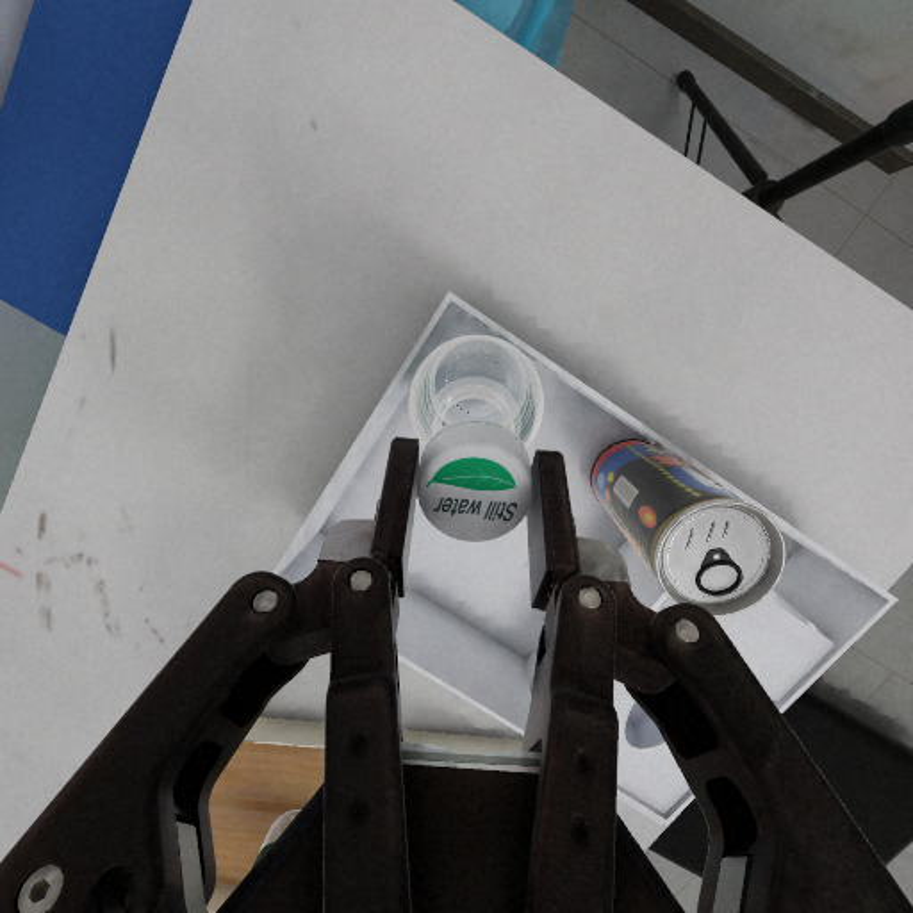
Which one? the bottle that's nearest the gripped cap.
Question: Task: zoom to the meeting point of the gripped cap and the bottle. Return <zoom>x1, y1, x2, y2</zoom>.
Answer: <zoom>370, 390, 580, 600</zoom>
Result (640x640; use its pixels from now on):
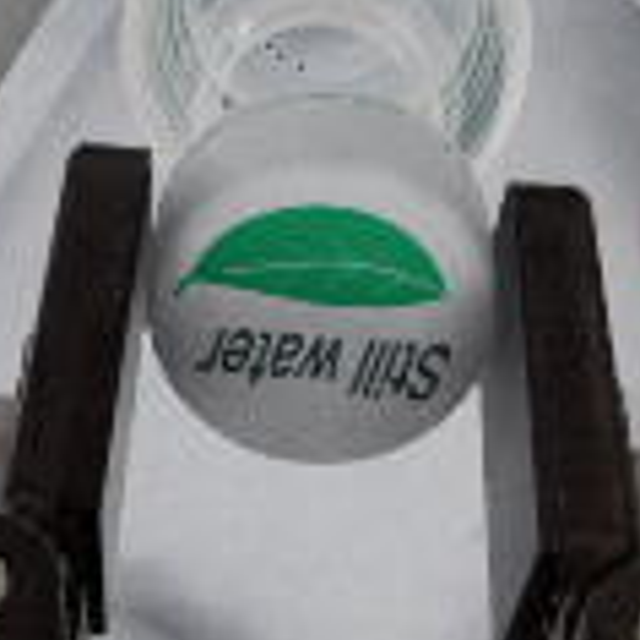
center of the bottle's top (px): [315, 133]
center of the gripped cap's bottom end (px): [321, 241]
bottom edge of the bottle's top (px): [314, 257]
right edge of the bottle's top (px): [444, 134]
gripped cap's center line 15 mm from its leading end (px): [321, 316]
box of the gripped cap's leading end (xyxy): [155, 83, 488, 385]
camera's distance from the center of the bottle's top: 14.8 cm
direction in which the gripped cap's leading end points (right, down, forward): [0.03, -0.42, 0.91]
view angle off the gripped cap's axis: 26.2 degrees

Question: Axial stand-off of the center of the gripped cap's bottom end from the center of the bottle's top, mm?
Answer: Can't tell exactly when looking along the axis: roughly 0 to 12 mm. A look from the side would help.
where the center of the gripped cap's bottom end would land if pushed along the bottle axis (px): [322, 227]
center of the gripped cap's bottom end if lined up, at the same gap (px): [314, 143]

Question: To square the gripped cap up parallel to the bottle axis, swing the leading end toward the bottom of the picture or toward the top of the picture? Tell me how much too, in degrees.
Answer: down, 11.3 degrees

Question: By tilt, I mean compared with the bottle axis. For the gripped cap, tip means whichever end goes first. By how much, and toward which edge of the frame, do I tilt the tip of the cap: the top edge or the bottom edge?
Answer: 11.3° toward the bottom edge

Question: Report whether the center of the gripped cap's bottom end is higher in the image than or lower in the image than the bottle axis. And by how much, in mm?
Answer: lower, 9.6 mm

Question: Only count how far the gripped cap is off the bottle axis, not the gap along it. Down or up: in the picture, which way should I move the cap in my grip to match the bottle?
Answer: up
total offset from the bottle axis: 9.7 mm
